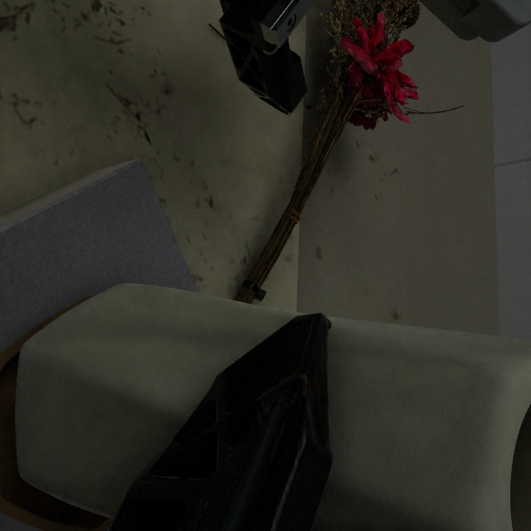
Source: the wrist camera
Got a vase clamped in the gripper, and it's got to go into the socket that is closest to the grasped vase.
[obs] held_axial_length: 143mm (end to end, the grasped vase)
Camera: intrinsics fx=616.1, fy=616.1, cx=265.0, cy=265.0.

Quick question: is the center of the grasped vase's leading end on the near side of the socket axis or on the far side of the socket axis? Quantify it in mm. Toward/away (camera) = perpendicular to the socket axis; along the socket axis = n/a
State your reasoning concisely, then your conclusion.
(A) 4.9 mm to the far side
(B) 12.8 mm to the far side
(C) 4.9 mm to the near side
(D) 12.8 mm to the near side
Leading end at (119, 398), socket at (92, 416)
Gap along the axis ≈ 19.3 mm
Pushed straight in, it lands at (84, 395)
Its miss has a component of 11.6 px to the near side
Scale that way ≈ 2.39 px/mm
Offset = 11.6 / 2.39 = 4.9 mm
=> C
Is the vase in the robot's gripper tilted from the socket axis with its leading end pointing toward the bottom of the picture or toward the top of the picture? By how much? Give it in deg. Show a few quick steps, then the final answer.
Leading end at (119, 398)
50 mm back along its center line: (209, 416)
If it were straight, that would be at (234, 407)
The difference has a component of 11.2 px toward the bottom of the picture
At about 3.77 px/mm, that's 11.2 / 3.77 = 3.0 mm
Its tail end leans asin(3.0 / 50) = 3° that way, so its leading end points toward the top of the picture
=> 3° up
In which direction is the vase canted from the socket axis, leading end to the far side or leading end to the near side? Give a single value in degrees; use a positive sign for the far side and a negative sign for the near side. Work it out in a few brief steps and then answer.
If it were straight, the vase would be seen about 39° from end-on
It's seen about 29° from end-on
Its tail end leans 39 - 29 = 10° to the near side, so its leading end points to the far side
=> 10
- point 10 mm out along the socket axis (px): (110, 418)
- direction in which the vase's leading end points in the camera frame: [-0.66, 0.07, 0.75]
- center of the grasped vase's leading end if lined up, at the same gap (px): (128, 420)
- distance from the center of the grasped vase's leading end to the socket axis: 8.2 mm
